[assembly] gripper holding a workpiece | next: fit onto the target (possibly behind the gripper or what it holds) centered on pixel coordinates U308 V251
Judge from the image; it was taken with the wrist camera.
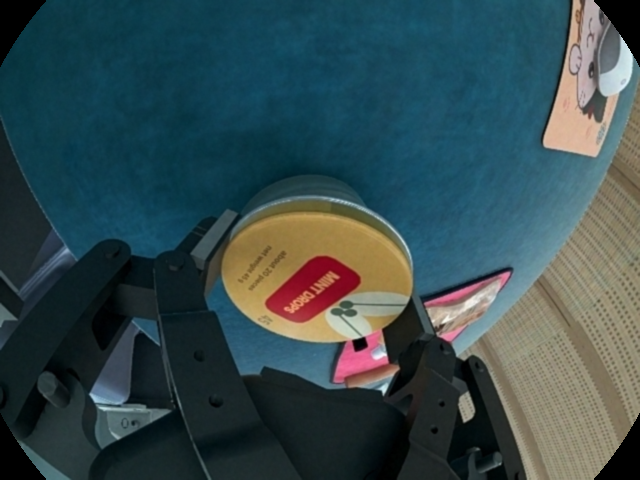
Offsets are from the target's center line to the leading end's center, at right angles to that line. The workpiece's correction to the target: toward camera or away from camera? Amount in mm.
Away from camera, 12 mm.
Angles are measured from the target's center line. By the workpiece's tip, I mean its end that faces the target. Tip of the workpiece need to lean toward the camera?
Yes
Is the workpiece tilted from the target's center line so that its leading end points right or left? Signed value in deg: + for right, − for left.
18
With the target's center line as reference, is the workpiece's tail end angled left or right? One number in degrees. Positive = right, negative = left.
-18
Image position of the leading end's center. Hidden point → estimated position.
(316, 280)
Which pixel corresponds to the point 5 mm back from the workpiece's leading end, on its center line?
(315, 289)
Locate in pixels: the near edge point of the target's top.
(290, 193)
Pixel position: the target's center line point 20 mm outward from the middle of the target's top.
(318, 282)
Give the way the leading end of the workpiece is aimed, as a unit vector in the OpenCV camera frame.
[0.08, -0.62, 0.78]
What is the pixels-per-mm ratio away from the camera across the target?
1.3
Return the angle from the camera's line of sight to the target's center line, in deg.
48
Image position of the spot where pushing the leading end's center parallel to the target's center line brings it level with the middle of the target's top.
(302, 236)
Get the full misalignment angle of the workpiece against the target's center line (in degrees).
21
